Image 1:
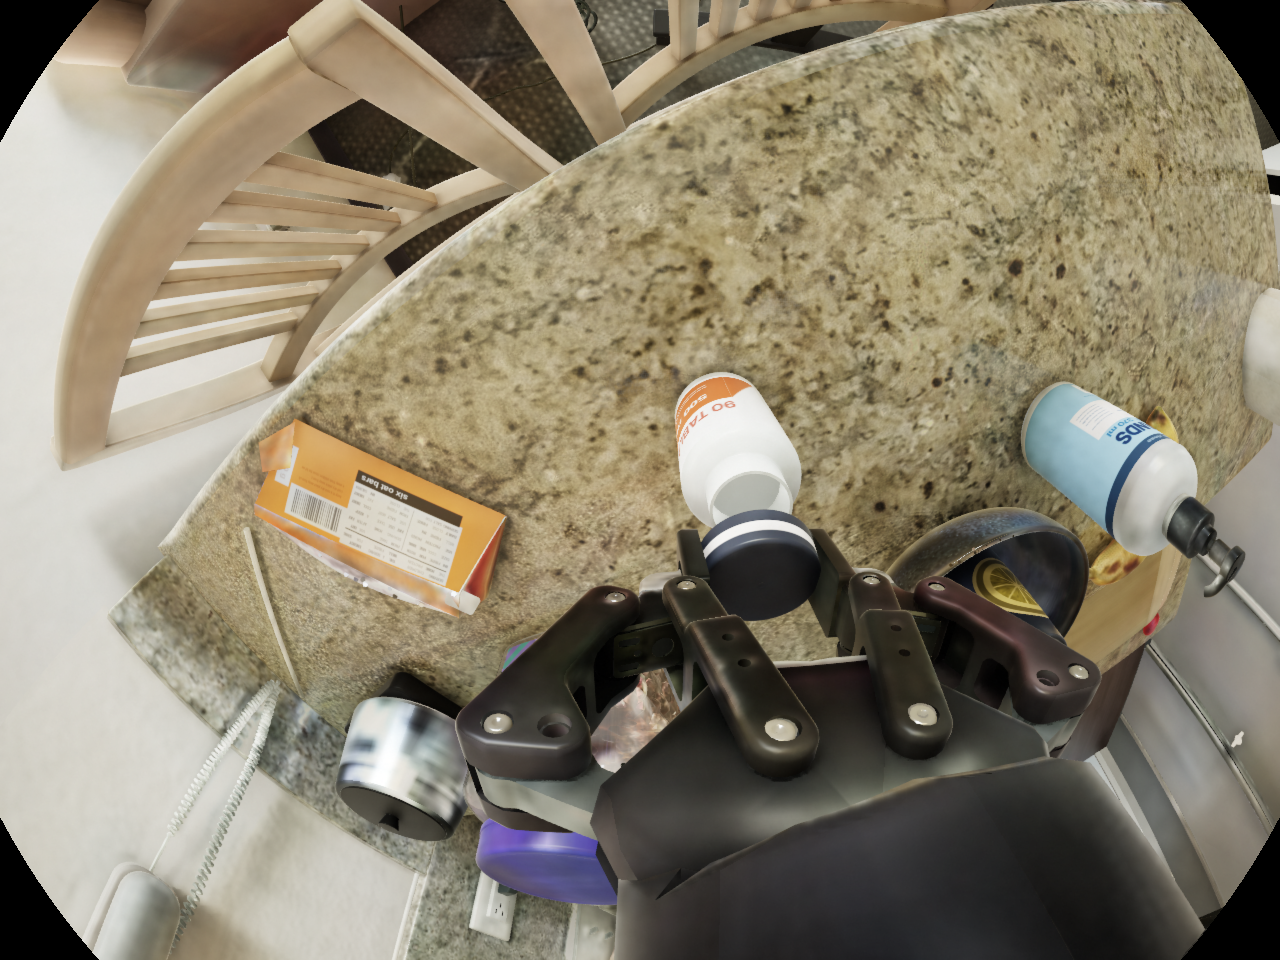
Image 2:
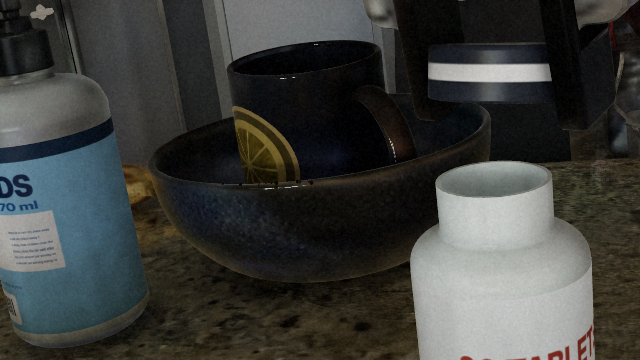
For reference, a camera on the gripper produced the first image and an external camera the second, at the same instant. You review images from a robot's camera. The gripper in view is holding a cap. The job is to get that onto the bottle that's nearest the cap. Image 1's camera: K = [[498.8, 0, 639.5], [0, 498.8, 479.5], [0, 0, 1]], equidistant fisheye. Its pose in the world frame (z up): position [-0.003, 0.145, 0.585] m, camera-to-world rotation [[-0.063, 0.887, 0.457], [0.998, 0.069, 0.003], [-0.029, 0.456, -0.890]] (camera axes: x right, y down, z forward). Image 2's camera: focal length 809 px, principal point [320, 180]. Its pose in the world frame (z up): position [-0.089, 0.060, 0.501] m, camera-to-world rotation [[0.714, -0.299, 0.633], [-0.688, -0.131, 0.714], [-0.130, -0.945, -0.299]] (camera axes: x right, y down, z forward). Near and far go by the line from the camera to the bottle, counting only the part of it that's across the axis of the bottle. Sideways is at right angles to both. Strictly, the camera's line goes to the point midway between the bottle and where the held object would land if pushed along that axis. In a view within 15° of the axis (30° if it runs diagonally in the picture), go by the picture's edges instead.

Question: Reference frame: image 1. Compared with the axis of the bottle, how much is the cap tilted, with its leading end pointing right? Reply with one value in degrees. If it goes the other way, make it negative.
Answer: 4

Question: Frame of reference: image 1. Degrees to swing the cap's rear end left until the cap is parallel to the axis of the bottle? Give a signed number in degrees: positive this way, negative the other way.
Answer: -4

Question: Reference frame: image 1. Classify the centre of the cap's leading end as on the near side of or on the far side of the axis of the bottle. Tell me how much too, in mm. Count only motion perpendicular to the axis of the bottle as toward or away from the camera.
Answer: 3.5 mm to the far side

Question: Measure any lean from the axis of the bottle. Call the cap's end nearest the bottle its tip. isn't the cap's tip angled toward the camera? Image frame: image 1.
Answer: yes
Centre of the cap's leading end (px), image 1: [755, 553]
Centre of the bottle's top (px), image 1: [751, 509]
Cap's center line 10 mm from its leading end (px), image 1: [759, 575]
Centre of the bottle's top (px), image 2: [492, 178]
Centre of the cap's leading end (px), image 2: [501, 97]
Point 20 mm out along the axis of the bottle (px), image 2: [487, 107]
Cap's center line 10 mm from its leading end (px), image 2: [502, 60]
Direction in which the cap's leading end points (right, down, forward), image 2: [0.01, 0.98, 0.18]
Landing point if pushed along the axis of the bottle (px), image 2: [506, 174]
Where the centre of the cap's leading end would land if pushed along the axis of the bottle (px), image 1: [745, 519]

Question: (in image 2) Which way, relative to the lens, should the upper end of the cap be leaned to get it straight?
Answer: Toward the lens

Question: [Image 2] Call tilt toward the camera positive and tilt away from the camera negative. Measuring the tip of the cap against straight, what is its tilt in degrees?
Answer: +8°

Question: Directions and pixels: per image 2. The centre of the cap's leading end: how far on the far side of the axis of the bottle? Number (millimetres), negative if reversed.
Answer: 2.8

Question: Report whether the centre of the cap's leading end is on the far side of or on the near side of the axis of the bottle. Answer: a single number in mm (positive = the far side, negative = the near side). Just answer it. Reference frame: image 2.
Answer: 2.8
